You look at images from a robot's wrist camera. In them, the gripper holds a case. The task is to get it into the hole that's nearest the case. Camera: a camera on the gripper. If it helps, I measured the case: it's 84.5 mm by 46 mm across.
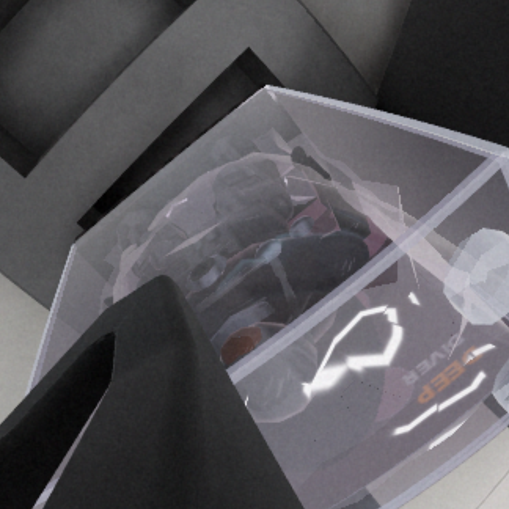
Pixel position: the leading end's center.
(207,211)

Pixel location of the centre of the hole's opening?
(208,180)

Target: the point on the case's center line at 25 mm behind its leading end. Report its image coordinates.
(218,237)

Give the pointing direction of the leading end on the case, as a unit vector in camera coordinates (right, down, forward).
[-0.11, -0.33, 0.94]

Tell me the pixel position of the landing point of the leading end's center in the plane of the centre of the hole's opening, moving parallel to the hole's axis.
(202,205)

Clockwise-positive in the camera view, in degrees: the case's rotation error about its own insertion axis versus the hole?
6°

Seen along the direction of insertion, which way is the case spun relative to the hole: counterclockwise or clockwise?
It's spun clockwise.

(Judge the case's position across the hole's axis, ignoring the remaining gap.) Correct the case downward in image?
No

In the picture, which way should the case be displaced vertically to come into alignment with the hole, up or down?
Up

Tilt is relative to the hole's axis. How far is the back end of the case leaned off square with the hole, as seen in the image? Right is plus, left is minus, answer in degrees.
-4°

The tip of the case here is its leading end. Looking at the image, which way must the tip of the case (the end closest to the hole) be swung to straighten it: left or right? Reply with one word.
left
